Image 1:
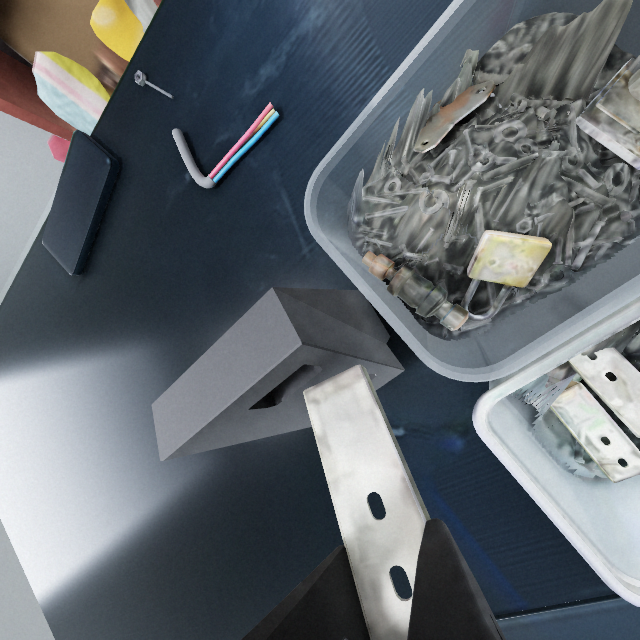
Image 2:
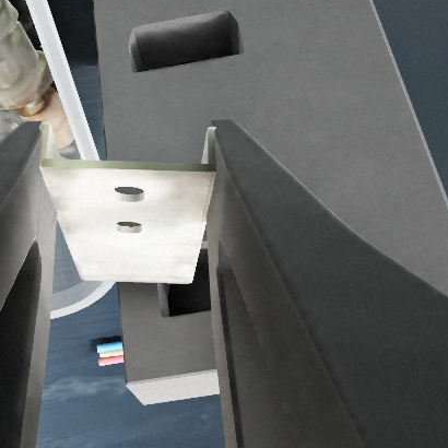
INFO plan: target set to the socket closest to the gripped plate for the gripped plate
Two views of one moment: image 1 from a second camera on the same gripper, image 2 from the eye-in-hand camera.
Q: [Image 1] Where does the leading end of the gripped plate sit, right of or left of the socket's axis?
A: Right

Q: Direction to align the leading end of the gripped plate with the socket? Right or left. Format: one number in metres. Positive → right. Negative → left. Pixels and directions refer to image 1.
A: -0.0150

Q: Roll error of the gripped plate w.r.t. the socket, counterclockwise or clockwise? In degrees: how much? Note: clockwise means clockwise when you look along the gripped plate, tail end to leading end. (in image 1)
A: Clockwise, 9 deg

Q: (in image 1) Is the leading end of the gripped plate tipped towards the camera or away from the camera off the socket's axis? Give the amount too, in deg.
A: Away, 2 deg

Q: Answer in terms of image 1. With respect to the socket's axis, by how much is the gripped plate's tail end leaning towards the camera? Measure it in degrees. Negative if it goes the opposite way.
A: 2

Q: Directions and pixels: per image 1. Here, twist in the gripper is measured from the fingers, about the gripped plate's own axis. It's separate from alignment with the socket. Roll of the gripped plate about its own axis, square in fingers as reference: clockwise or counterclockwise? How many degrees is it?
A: Clockwise, 3 deg

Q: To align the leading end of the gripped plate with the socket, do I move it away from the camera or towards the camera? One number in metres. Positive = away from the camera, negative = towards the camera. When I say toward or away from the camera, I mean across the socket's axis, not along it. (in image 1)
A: 0.0054
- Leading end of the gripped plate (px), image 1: (335, 379)
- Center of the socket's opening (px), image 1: (287, 388)
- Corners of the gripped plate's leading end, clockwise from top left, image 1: (301, 390), (360, 362), (367, 368), (313, 394)
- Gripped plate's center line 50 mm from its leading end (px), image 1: (410, 594)
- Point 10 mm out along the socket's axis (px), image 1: (300, 415)
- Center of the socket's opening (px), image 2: (224, 271)
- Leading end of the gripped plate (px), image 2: (137, 261)
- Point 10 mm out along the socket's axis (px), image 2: (221, 253)
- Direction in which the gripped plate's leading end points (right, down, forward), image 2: [-0.01, 0.43, 0.90]
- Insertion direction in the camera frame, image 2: [0.14, 0.51, 0.85]
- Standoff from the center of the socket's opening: 0.0068 m
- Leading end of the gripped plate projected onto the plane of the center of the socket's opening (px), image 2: (143, 273)
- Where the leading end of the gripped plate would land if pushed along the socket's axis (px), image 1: (325, 361)

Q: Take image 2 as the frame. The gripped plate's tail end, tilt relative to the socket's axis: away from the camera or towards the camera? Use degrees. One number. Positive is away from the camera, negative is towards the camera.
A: -8

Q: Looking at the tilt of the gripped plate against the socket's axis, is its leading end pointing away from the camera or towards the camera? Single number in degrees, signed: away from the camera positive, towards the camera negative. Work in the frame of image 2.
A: 8

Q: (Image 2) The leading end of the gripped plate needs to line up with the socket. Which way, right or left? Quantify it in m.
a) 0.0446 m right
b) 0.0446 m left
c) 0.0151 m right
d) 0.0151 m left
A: c

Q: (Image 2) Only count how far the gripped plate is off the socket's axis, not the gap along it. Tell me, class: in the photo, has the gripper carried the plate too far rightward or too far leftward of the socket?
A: It has carried it too far leftward.
